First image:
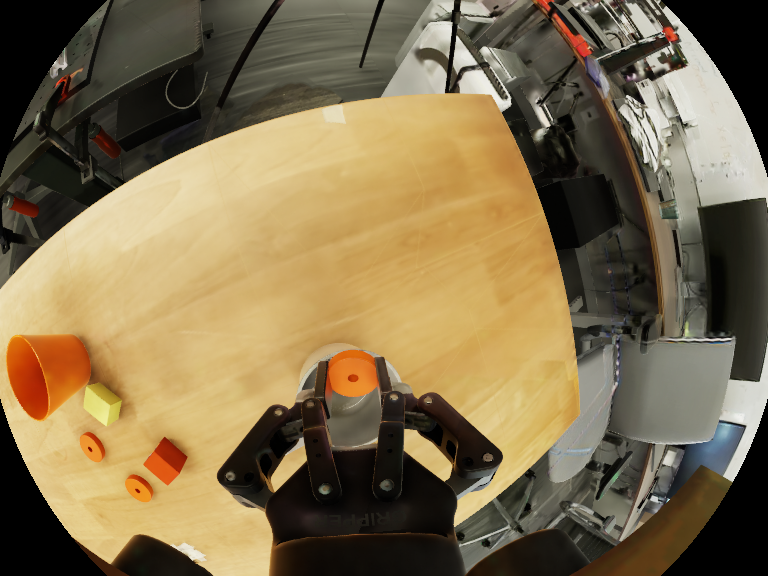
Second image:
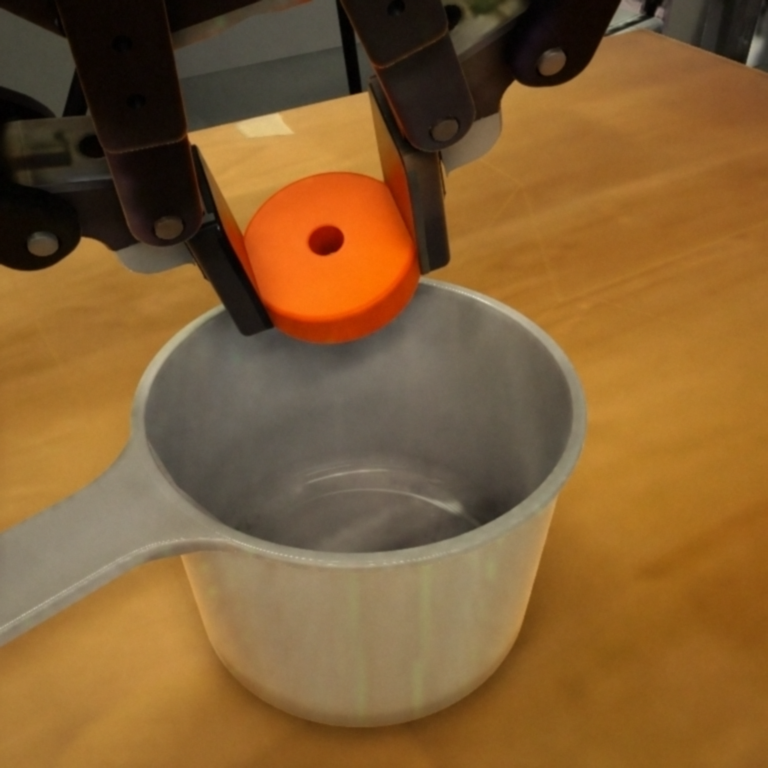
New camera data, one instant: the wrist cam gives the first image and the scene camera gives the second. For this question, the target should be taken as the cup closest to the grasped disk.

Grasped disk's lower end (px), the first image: (353, 369)
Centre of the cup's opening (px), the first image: (352, 403)
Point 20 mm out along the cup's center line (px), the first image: (358, 413)
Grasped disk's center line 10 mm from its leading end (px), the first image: (353, 378)
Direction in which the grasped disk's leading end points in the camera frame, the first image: [-0.11, -0.39, 0.92]
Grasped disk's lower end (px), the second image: (336, 269)
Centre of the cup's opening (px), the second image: (359, 389)
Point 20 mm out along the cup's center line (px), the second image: (357, 302)
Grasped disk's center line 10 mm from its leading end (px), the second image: (327, 241)
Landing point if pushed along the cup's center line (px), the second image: (337, 304)
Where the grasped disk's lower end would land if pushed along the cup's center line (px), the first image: (350, 366)
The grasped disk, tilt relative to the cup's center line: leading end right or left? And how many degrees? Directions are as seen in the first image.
Right, 11.8°
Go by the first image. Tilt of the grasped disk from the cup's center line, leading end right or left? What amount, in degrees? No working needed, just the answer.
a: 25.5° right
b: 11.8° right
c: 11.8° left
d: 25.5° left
b
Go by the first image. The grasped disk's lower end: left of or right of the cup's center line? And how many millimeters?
Left, 1 mm
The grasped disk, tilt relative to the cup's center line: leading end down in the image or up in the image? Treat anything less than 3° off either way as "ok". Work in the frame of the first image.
Up
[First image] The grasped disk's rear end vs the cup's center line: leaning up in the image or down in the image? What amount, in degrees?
Down, 23.1°
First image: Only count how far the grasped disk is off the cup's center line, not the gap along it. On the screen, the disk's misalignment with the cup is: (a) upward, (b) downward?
(a) upward
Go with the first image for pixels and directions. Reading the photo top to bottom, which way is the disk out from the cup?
Toward the top
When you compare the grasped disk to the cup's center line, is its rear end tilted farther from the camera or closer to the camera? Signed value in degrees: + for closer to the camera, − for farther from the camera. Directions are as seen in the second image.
24.7
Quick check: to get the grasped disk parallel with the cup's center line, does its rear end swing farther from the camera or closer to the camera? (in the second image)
Farther
